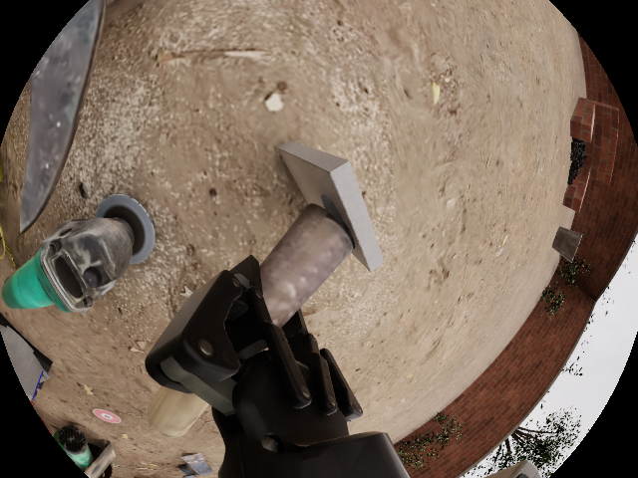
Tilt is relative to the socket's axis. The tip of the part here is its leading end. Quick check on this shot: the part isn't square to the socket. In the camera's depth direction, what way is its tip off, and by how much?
Away from the camera, 13.4°
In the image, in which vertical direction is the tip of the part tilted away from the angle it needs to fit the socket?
Up
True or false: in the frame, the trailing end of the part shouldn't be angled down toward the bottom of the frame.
True
